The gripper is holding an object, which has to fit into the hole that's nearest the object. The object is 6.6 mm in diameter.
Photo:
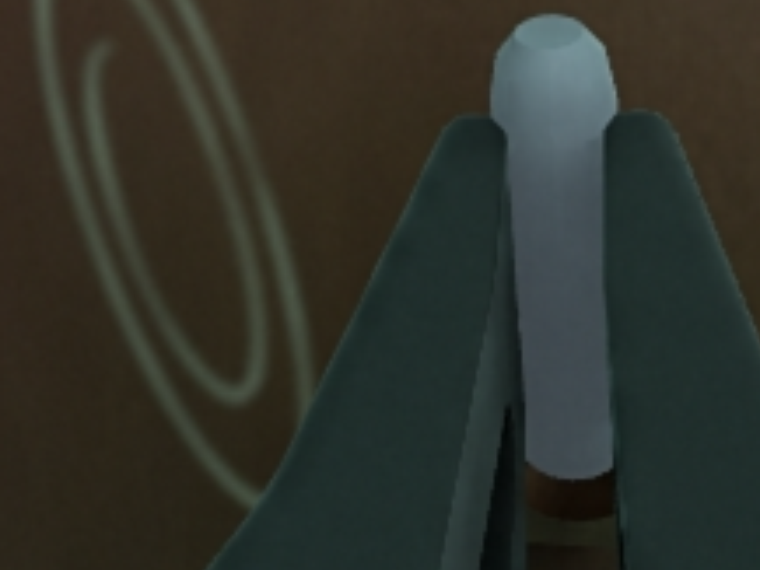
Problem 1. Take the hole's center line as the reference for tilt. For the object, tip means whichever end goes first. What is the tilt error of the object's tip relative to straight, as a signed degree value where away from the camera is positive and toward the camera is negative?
+6°

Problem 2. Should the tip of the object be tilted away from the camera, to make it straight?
No

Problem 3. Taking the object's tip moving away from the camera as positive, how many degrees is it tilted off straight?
6°
